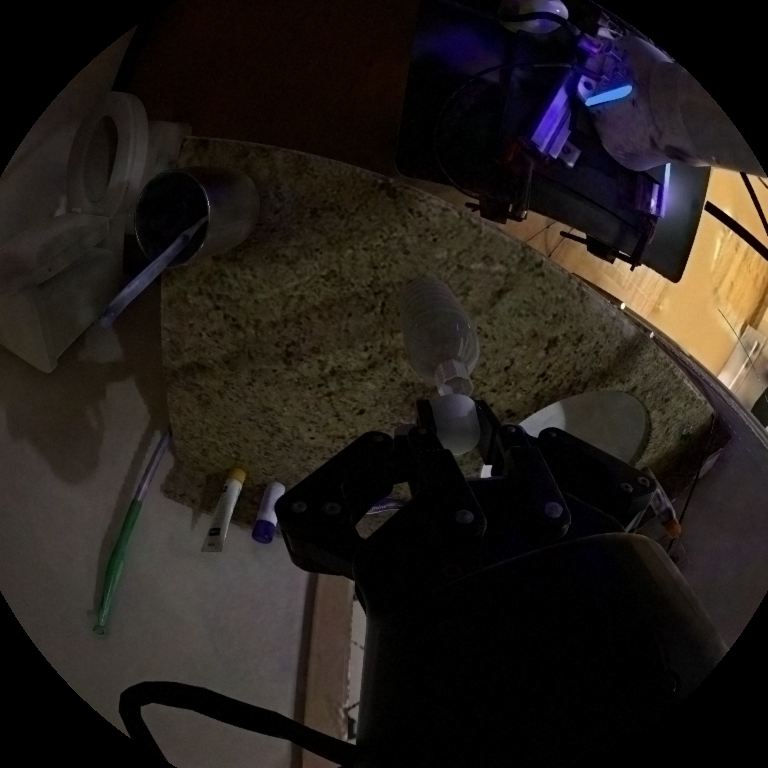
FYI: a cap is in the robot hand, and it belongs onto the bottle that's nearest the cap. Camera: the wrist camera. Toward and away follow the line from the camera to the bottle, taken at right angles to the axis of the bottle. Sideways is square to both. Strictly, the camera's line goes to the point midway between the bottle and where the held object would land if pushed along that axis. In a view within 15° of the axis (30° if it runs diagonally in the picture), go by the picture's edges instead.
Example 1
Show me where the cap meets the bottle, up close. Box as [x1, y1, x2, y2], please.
[360, 330, 490, 460]
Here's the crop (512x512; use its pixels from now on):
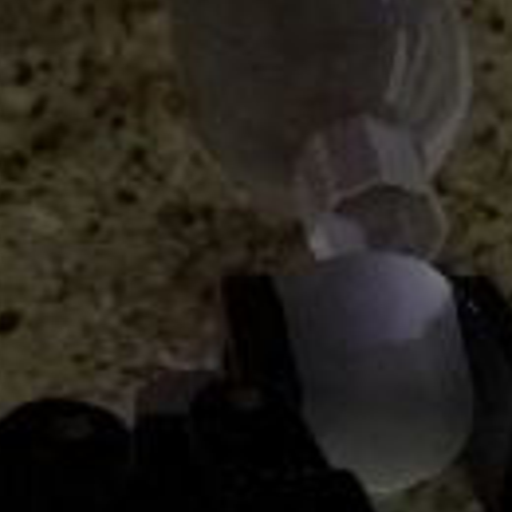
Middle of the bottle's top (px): (380, 235)
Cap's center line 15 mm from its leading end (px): (371, 402)
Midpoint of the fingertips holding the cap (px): (353, 330)
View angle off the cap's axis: 51°
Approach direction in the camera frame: [0.00, -0.58, 0.82]
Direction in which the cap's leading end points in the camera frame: [0.02, -0.70, 0.71]
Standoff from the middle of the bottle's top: 21.5 mm
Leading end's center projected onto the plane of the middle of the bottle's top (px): (335, 229)
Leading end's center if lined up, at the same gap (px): (407, 323)
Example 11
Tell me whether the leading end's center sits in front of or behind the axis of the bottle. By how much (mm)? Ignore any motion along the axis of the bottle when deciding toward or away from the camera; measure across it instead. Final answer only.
3.8 mm in front
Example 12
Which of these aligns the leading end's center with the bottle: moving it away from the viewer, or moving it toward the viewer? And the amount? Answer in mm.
3.8 mm away
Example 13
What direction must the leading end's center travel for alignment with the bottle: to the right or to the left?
Right
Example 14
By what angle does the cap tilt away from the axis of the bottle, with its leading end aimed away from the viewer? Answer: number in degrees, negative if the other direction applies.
-8
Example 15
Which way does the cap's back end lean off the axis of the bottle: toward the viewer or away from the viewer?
Away
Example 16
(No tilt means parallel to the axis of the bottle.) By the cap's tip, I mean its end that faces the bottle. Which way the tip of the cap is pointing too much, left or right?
It points too much to the right.
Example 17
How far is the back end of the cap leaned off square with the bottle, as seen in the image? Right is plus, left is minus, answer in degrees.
-4°
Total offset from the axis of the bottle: 7.6 mm
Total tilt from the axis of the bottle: 10°
